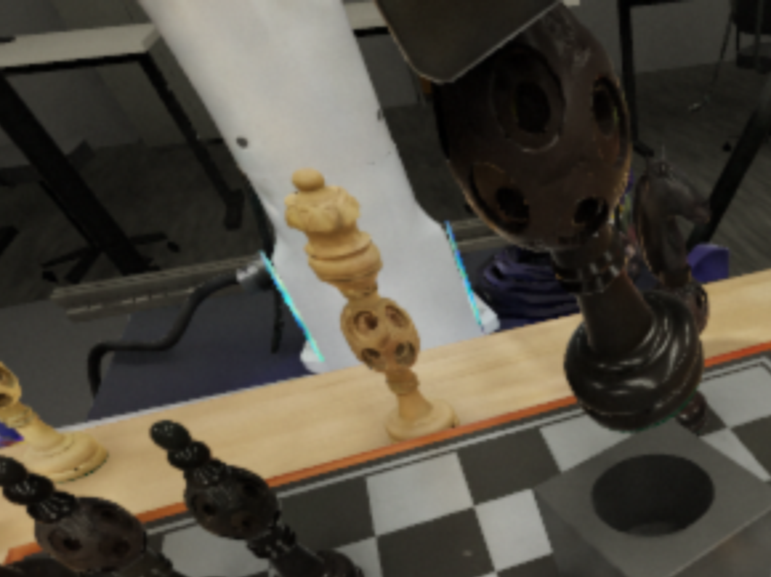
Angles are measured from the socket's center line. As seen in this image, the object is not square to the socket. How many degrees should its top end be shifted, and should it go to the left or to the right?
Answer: 15 degrees, to the right

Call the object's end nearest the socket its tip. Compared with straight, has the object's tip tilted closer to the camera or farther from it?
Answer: Farther from the camera.
